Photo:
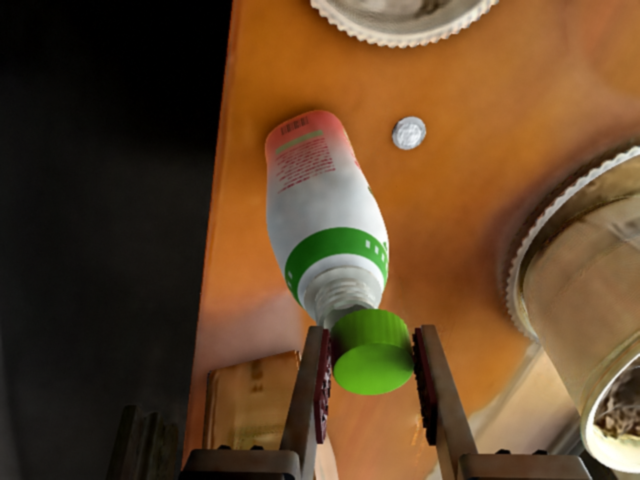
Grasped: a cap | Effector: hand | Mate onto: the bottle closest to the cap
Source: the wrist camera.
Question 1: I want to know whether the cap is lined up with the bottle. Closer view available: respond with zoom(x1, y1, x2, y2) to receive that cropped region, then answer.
zoom(300, 270, 450, 420)
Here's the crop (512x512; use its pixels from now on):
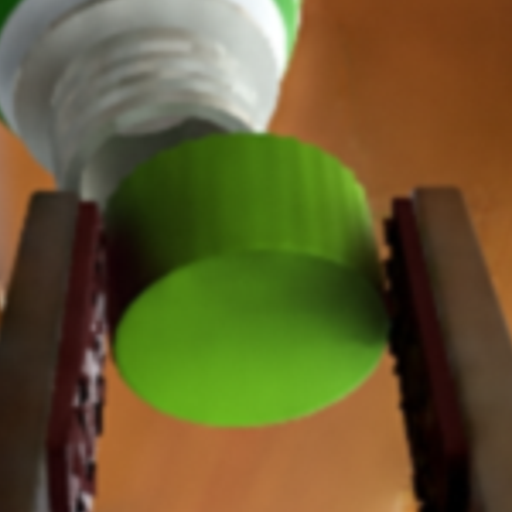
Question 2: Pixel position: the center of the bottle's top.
[165, 180]
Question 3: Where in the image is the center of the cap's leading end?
[233, 229]
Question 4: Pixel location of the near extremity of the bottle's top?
[146, 105]
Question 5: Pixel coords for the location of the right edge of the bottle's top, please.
[267, 155]
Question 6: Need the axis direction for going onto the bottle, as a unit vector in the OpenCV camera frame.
[-0.11, -0.55, 0.83]
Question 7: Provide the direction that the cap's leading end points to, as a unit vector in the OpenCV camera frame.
[-0.04, -0.58, 0.81]
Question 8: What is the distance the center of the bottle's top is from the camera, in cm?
18.6 cm
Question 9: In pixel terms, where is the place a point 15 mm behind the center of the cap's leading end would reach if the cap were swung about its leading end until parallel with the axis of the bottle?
[260, 331]
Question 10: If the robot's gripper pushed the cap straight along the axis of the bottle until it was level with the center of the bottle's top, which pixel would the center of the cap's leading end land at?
[219, 179]
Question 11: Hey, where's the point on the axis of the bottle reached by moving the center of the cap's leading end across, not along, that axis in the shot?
[177, 230]
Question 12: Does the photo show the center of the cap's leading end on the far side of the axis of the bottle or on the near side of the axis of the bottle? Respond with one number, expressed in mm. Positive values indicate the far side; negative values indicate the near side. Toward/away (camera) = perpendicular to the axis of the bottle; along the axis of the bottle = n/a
2.0
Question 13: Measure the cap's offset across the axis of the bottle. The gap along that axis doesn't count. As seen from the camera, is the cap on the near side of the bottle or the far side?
far
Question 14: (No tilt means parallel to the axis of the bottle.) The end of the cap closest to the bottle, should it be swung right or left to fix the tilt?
It should be swung left.
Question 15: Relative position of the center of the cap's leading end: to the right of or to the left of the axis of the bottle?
Right
